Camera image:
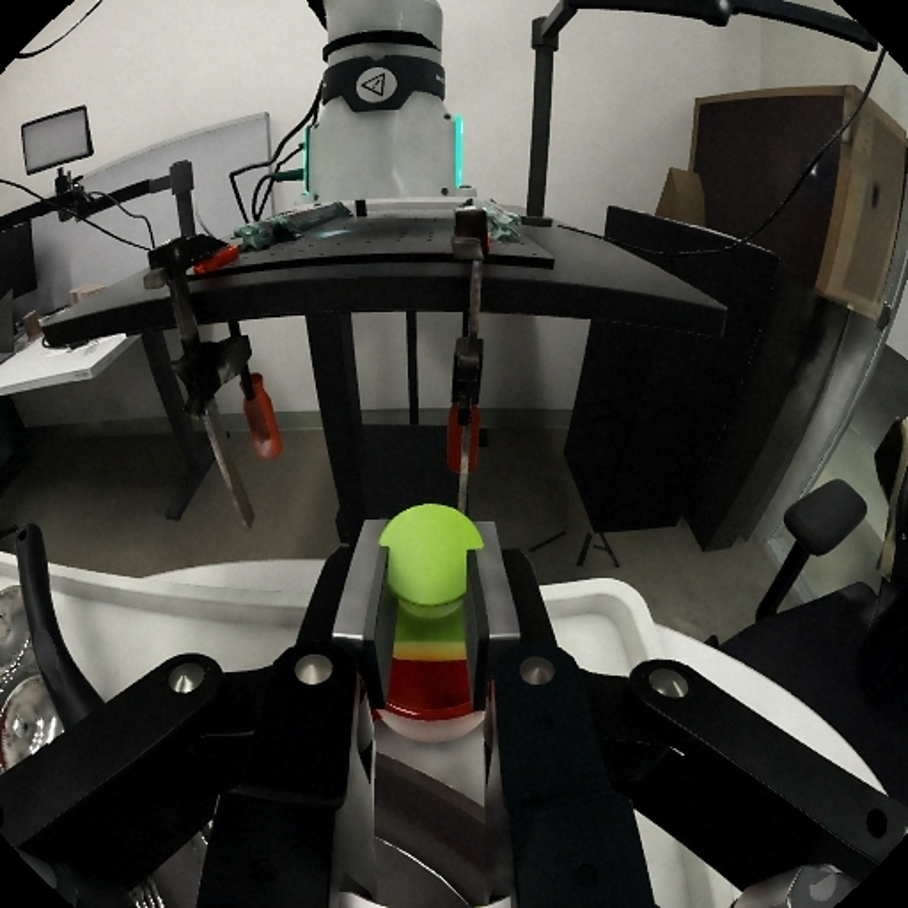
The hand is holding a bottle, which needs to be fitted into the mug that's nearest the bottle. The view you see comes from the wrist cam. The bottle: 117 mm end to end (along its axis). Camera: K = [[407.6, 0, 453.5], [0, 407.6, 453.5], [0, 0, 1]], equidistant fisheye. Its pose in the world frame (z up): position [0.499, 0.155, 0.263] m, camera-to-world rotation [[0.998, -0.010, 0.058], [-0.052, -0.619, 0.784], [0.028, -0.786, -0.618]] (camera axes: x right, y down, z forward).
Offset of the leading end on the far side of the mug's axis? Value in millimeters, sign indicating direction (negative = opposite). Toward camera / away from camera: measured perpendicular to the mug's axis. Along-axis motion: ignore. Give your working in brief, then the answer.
Leading end at [433, 630], mug at [431, 628]
Gap along the axis ≈ 6.2 mm
Pushed straight in, it lands at [433, 636]
Its miss has a component of 7.8 px toward the camera
Scale that way ≈ 1.82 px/mm
Offset = 7.8 / 1.82 = 4.3 mm
So: -4.3
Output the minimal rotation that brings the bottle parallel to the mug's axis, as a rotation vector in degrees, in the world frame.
[-20, 0, 0]
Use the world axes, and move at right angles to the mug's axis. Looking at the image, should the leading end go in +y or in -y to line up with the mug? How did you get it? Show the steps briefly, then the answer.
Move right ≈ -0.6 mm, along [1.00, 0.00, 0.00]
Move away from the camera ≈ 4.3 mm, along [0.00, 1.00, 0.00]
y: -0.6 × 0.0 + 4.3 × 1.0 = 4.3 mm
So: +y
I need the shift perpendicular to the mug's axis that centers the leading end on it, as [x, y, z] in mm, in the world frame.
[-0.6, 4.3, 0.0]
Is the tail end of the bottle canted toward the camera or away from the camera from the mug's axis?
Toward
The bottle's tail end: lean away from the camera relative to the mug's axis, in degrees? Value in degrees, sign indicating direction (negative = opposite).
-20
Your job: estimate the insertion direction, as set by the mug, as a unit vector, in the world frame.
[0.00, 0.00, -1.00]
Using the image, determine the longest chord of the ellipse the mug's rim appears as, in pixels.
169 px
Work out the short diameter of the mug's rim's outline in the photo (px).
146 px
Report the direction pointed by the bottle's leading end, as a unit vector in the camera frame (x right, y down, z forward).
[-0.04, 0.53, 0.84]
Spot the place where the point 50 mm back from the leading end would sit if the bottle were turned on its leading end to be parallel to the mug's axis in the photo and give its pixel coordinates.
[431, 569]
